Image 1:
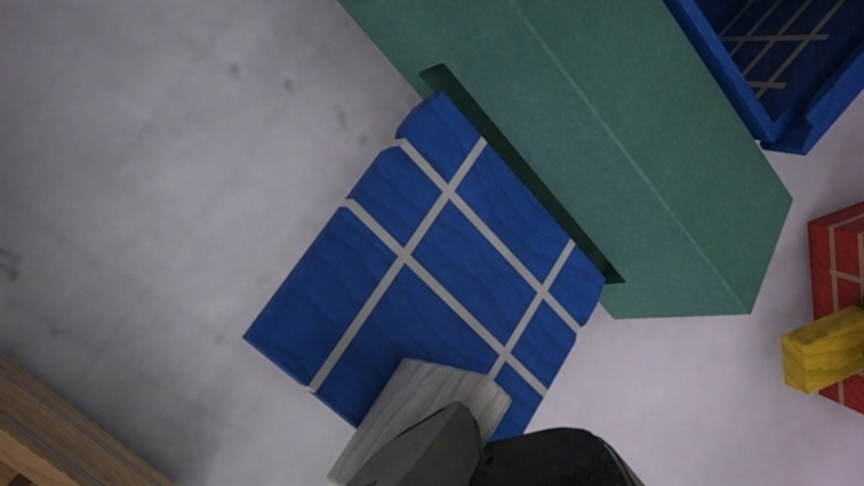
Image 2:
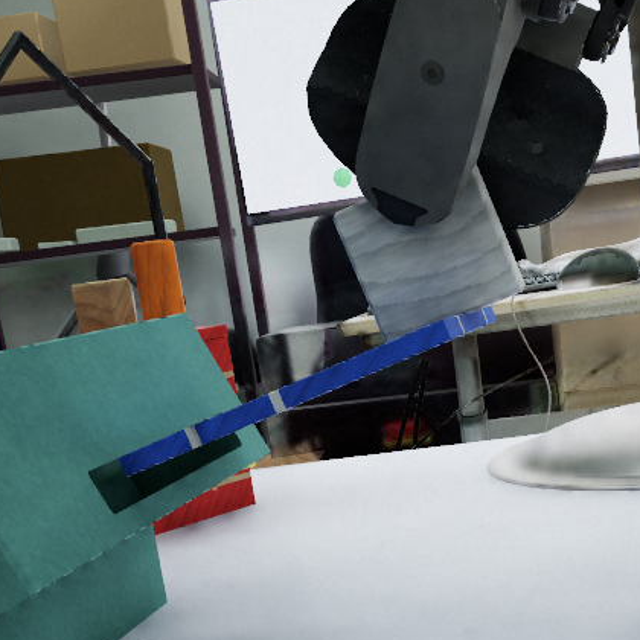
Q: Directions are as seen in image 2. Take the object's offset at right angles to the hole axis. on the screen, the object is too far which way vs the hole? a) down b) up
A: b
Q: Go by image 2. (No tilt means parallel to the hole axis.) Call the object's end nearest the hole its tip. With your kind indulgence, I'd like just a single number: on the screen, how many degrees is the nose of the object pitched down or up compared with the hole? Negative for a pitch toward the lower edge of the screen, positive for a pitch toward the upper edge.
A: +7°
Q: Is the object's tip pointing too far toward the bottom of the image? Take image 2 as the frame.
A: No
